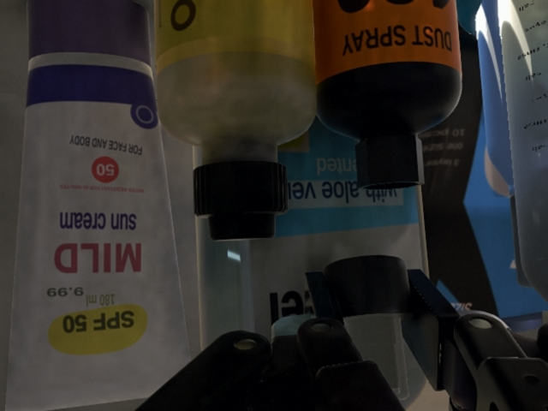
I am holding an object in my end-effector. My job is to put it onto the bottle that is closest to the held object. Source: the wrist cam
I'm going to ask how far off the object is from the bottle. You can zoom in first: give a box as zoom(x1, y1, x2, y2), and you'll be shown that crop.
zoom(200, 120, 470, 390)
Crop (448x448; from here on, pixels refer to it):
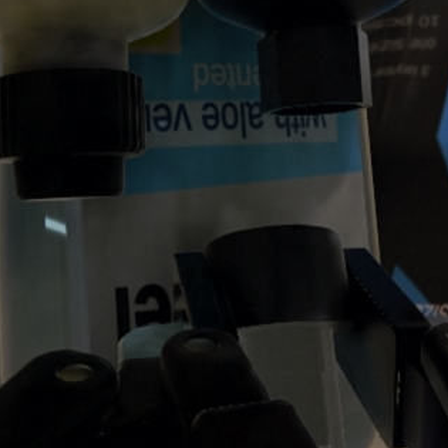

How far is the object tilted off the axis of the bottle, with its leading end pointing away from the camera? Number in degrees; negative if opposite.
16

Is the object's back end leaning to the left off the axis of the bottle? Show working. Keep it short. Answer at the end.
Leading end at (270, 241)
20 mm back along its center line: (284, 348)
If it were straight, that would be at (277, 348)
The difference has a component of 7.4 px to the right
At about 5.47 px/mm, that's 7.4 / 5.47 = 1.4 mm
Its back end leans asin(1.4 / 20) = 4° that way, so its leading end points to the left
Answer: No

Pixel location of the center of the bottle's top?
(316, 110)

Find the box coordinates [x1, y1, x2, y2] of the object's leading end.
[203, 223, 340, 257]

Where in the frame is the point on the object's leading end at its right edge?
(340, 234)

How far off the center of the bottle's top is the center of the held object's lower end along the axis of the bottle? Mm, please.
24.7 mm

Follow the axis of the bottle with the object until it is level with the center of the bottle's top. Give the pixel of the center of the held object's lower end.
(262, 113)
